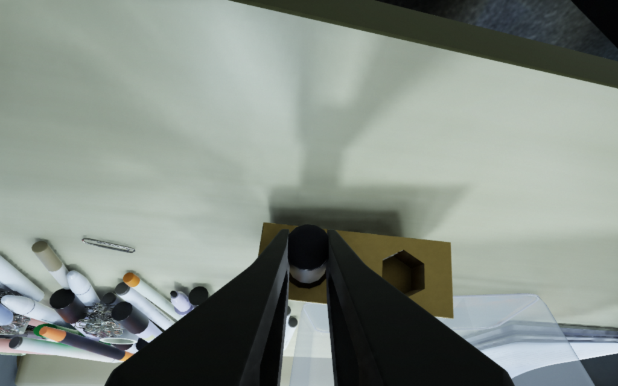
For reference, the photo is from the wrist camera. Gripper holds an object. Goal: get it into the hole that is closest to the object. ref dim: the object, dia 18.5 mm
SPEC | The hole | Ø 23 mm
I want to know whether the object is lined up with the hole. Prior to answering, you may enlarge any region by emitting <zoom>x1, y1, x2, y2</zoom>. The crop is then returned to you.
<zoom>240, 210, 340, 310</zoom>
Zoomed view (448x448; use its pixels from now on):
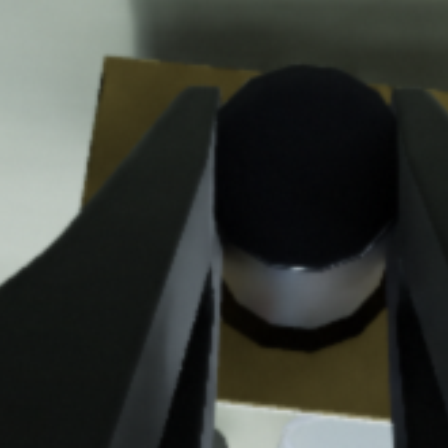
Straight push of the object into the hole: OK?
Yes. It's lined up and straight, so push it straight in.
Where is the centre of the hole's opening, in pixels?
[299, 238]
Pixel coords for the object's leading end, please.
[301, 237]
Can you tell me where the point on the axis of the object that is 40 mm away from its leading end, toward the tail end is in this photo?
[305, 172]
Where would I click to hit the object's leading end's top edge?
[302, 149]
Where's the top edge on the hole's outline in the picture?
[299, 129]
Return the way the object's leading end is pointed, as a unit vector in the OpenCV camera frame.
[-0.01, 0.33, 0.94]
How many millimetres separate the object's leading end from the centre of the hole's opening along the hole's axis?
Can't tell exactly from nearly end-on: about 0 to 13 mm. A side view would help.
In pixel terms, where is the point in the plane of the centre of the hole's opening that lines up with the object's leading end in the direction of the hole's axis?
[301, 238]
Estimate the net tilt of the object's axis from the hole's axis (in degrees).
1°
